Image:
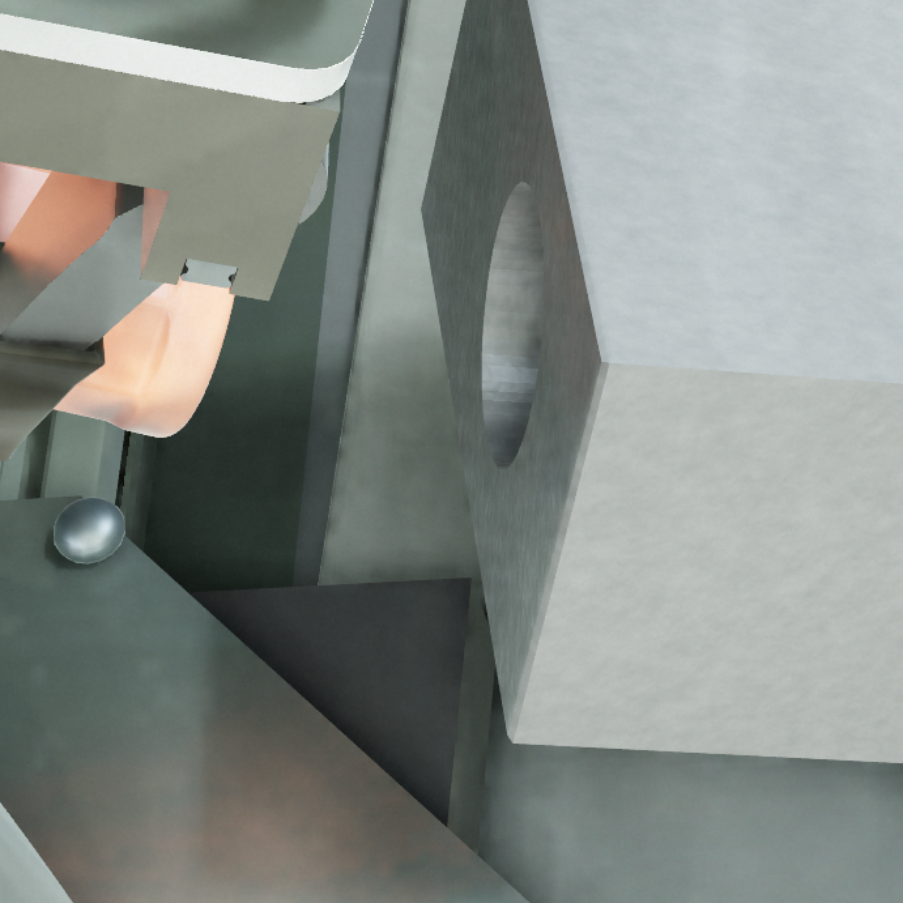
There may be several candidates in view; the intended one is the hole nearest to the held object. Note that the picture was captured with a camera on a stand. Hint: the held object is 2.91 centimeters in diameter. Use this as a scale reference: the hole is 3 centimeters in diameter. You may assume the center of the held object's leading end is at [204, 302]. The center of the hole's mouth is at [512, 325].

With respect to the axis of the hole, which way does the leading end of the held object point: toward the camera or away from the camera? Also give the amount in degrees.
4.6 degrees away

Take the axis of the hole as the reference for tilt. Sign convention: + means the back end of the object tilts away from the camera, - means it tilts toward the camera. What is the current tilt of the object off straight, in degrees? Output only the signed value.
-4.6

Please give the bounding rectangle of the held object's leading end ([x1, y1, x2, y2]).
[162, 165, 249, 439]

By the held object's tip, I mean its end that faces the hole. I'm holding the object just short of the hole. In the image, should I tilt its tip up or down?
Up

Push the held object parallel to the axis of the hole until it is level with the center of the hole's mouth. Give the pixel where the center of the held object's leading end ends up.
[512, 325]

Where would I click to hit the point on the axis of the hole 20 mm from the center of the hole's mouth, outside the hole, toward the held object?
[322, 312]

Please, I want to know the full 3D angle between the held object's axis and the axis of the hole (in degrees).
9.8
